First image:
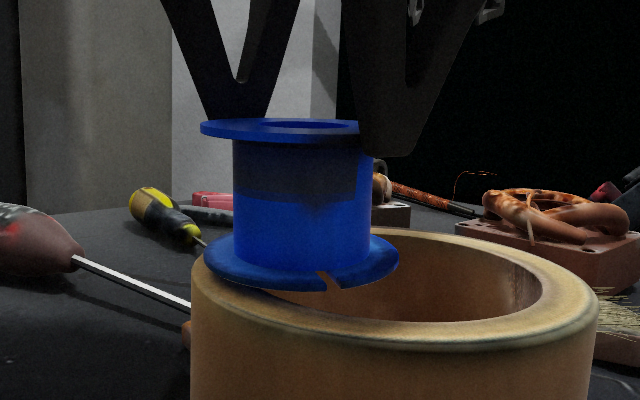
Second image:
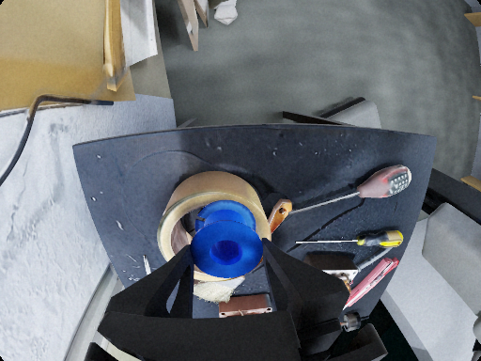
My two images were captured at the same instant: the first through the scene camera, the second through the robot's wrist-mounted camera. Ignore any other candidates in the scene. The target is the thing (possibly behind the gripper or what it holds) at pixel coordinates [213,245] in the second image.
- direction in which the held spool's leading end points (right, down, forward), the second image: [-0.08, -0.33, 0.94]
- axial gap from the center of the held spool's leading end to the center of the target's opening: 3.6 mm
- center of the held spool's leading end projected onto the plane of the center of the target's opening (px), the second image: [225, 224]
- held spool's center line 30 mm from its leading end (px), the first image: [304, 140]
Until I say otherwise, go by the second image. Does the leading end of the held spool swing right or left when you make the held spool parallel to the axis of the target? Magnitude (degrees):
left, 1 degree
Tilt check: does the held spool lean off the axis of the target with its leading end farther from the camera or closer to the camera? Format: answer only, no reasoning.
farther
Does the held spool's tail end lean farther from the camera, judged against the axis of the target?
no
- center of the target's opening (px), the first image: [388, 265]
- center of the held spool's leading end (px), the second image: [225, 227]
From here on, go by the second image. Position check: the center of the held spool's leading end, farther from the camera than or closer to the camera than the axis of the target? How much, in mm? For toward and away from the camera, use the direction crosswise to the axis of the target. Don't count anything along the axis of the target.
closer, 22.4 mm
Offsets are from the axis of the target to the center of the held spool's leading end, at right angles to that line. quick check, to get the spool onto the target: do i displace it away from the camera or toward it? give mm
away from the camera, 22.4 mm
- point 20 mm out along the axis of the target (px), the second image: [213, 260]
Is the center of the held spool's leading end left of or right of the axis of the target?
right
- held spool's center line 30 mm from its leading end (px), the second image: [226, 249]
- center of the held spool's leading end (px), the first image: [301, 255]
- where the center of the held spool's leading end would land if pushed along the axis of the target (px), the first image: [301, 269]
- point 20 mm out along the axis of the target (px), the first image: [393, 194]
